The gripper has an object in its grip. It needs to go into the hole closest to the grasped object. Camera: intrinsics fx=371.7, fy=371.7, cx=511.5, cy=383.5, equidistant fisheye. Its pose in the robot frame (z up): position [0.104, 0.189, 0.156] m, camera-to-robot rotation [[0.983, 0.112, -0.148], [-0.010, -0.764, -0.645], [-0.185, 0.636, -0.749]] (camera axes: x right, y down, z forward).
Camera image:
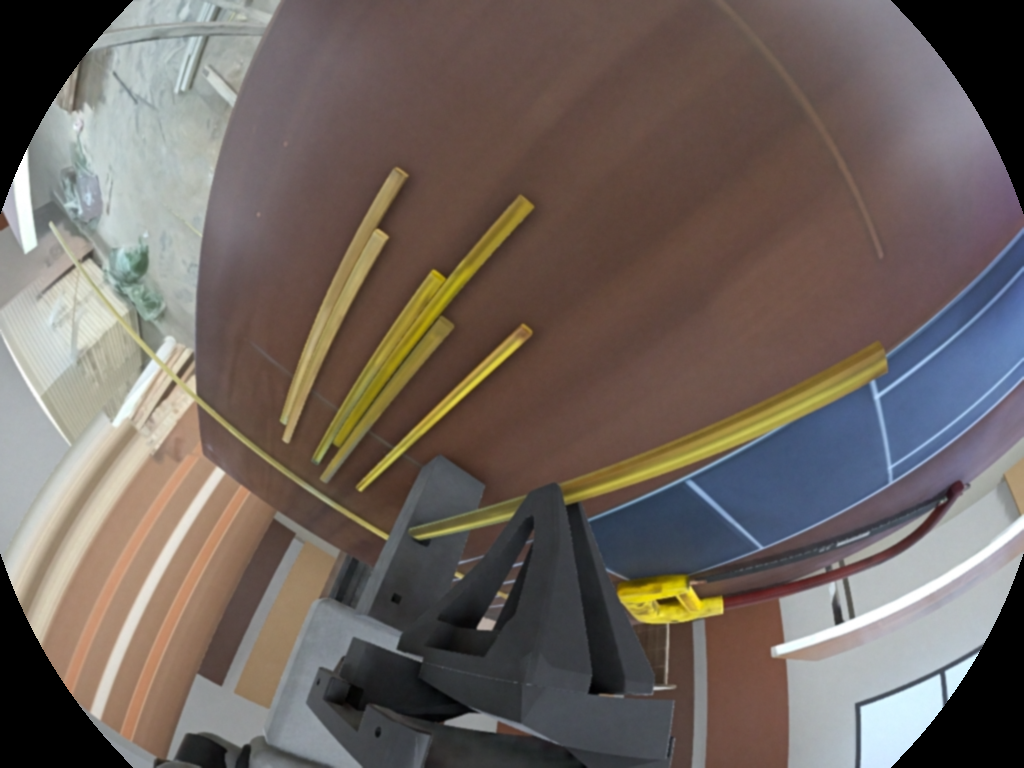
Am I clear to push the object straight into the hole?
Not yet. Tilt the object's tail end 6° up in the image, pivoting on its leading end. Move the object 4.3 mm down in the image and 3.5 mm away from the camera. Then guide it straight in.

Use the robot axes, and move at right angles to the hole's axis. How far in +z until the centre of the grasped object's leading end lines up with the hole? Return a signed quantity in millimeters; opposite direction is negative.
0.1

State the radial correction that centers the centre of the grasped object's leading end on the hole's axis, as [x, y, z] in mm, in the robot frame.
[4.3, -3.6, 0.1]

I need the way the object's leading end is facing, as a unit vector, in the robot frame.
[-0.69, -0.72, -0.09]

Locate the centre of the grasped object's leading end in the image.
(415, 534)

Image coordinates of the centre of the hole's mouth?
(421, 538)

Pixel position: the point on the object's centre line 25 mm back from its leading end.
(434, 529)

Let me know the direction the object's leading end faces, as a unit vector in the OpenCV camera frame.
[-0.65, 0.42, 0.63]

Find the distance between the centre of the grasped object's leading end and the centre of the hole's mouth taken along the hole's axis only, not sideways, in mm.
1.6

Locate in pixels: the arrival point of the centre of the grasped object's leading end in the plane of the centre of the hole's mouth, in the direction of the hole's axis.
(414, 534)
